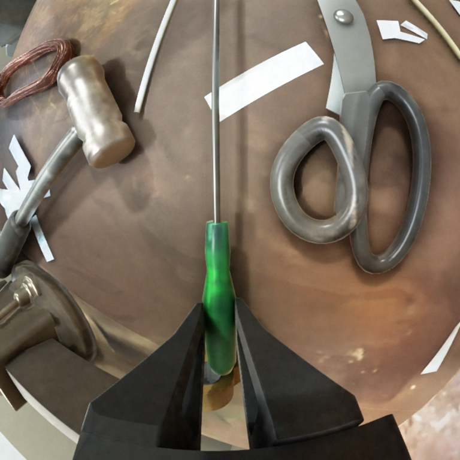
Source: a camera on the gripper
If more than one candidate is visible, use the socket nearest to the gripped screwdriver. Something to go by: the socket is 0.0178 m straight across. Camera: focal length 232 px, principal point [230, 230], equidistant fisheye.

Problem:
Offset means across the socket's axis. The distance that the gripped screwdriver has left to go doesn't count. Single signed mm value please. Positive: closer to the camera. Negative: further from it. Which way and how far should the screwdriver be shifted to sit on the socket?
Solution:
1.9
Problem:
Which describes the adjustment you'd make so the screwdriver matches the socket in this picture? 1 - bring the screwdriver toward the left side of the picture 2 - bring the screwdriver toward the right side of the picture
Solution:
1
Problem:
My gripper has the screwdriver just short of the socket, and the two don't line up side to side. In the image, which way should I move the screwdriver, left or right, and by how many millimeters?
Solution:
Left, 9.6 mm
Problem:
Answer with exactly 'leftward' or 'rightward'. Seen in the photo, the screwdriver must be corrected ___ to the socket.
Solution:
leftward
